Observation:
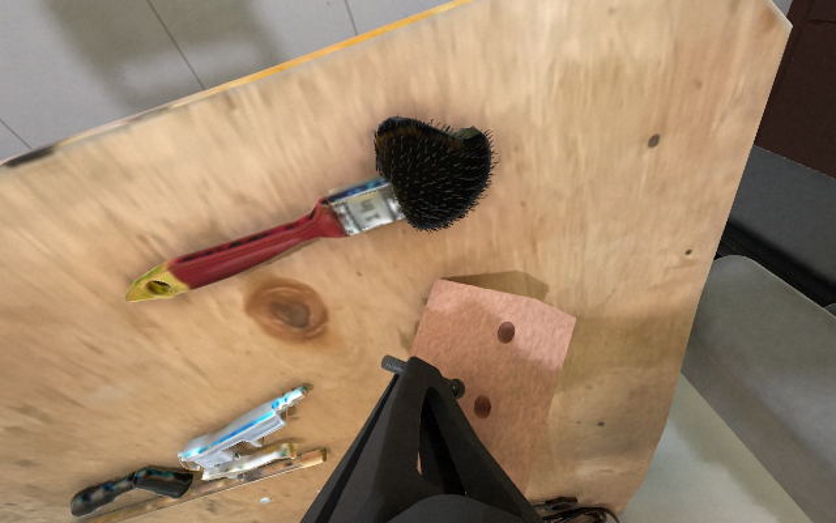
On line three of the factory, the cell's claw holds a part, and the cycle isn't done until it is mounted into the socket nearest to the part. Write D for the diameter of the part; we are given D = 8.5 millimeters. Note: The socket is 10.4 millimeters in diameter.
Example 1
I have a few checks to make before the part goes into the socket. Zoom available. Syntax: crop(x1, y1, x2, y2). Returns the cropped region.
crop(400, 320, 540, 460)
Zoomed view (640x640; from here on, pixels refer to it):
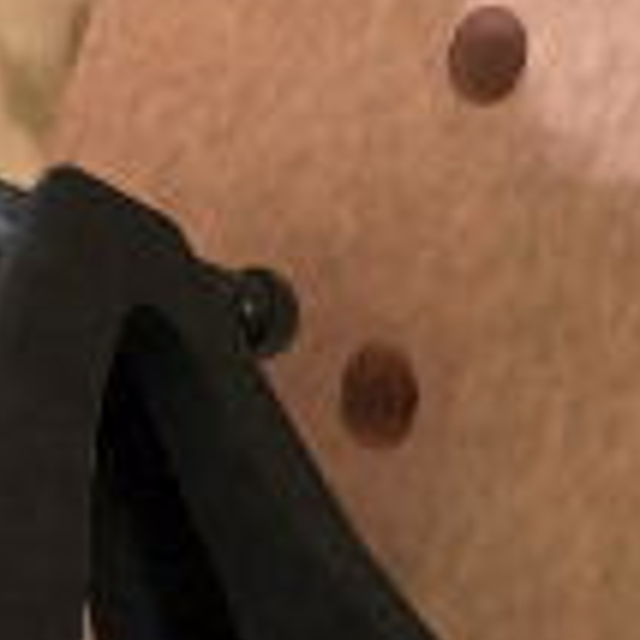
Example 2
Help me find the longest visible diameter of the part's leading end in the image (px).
91 px
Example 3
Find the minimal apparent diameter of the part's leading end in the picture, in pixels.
58 px
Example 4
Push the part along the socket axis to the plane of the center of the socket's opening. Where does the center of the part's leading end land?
(365, 341)
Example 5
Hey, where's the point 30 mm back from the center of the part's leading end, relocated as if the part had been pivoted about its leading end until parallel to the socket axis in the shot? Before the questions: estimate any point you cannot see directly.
(29, 265)
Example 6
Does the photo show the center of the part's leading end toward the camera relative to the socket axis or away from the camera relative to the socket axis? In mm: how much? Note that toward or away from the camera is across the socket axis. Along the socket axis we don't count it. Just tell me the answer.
away, 3 mm
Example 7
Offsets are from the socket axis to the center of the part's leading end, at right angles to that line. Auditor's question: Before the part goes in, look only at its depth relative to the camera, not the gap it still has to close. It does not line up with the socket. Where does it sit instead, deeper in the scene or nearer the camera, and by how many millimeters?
Deeper in the scene, 3 mm
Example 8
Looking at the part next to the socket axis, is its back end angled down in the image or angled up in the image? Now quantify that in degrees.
up, 6°
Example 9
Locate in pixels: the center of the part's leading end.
(277, 321)
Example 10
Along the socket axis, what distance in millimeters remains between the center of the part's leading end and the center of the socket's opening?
12 mm
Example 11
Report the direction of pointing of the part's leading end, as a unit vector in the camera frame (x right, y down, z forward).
[0.78, 0.44, 0.45]
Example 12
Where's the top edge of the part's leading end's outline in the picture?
(287, 277)
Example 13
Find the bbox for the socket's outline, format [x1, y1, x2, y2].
[339, 340, 418, 453]
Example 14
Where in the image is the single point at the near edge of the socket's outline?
(417, 405)
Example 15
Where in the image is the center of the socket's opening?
(377, 396)
